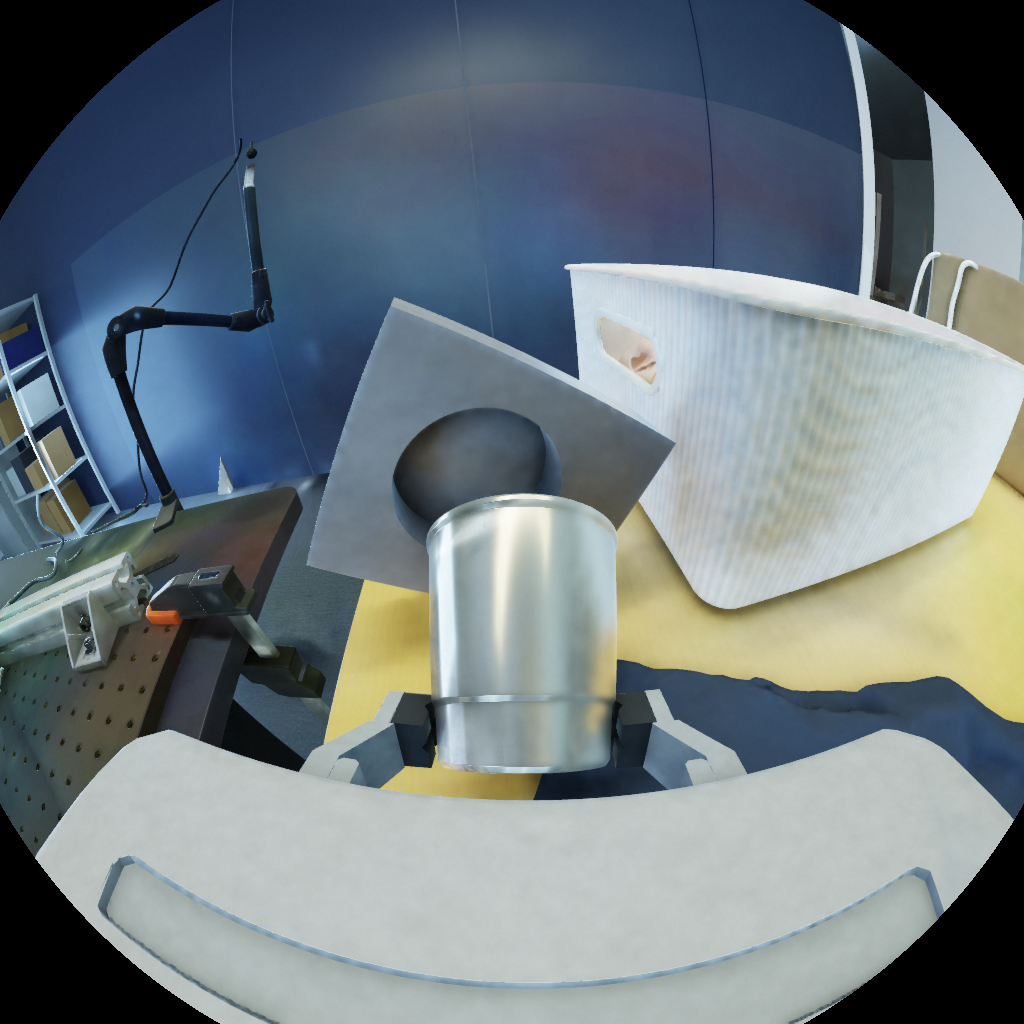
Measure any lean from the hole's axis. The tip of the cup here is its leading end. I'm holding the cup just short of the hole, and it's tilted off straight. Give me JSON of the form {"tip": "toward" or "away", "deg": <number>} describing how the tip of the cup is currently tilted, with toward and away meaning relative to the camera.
{"tip": "toward", "deg": 18}

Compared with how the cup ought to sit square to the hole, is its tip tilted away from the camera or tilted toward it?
Toward it

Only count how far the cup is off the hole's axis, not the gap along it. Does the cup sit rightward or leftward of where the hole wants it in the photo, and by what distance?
Rightward, 7 mm

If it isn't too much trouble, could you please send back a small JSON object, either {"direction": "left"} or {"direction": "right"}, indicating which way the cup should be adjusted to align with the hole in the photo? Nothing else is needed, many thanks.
{"direction": "left"}

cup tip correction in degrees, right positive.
-18

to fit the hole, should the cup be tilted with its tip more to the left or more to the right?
left

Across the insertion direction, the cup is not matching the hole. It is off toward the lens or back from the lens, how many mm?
Back from the lens, 7 mm.

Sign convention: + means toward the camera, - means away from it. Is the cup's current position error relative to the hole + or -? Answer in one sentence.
The error is -.

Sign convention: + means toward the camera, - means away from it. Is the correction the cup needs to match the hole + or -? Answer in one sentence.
The correction is +.
